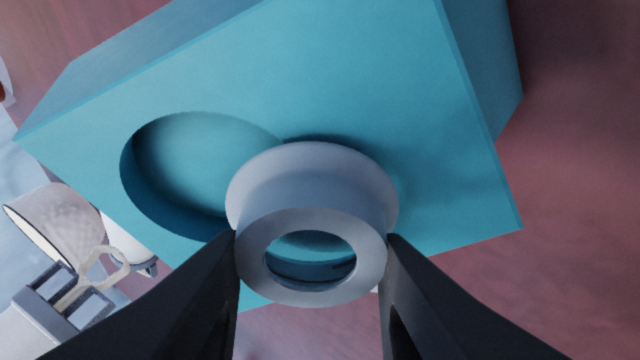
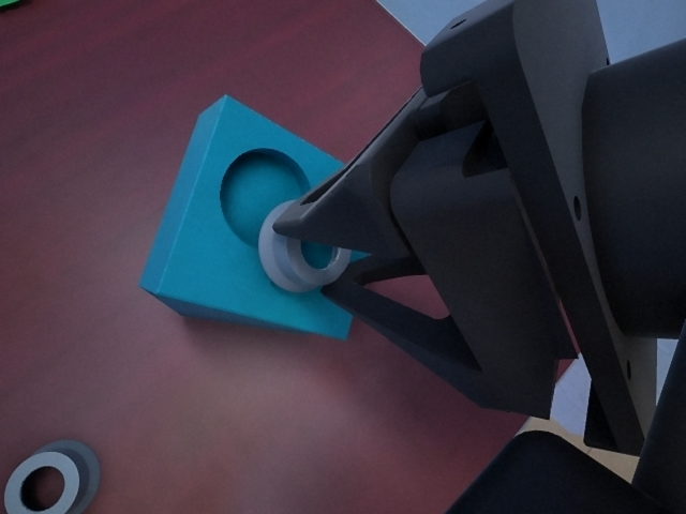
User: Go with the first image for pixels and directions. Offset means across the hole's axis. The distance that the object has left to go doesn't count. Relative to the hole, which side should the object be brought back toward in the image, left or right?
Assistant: Left

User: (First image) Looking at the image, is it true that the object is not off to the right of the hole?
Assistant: No

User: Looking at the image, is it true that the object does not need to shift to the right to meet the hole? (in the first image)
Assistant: Yes

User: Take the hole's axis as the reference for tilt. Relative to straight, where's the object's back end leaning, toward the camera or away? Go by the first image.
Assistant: It's leaning toward the camera.

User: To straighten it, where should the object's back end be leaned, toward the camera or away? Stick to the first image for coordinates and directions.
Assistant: It should be leaned away from the camera.
